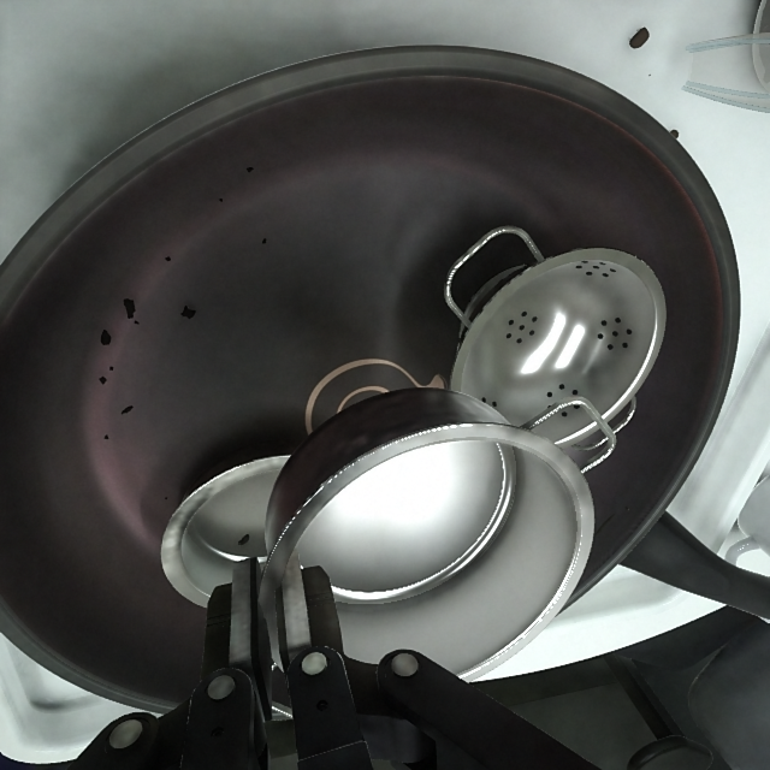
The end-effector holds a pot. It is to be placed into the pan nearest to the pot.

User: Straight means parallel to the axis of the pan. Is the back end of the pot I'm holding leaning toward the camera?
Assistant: Yes.
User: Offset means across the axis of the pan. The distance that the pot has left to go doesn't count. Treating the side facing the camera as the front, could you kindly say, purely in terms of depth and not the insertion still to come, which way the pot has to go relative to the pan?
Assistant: Toward the back
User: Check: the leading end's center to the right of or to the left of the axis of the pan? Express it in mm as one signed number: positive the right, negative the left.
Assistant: -5
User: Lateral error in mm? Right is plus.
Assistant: -5 mm
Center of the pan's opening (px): (408, 493)
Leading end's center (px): (398, 502)
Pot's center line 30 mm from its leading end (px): (430, 563)
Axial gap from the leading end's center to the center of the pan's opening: 26 mm
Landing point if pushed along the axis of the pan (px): (375, 453)
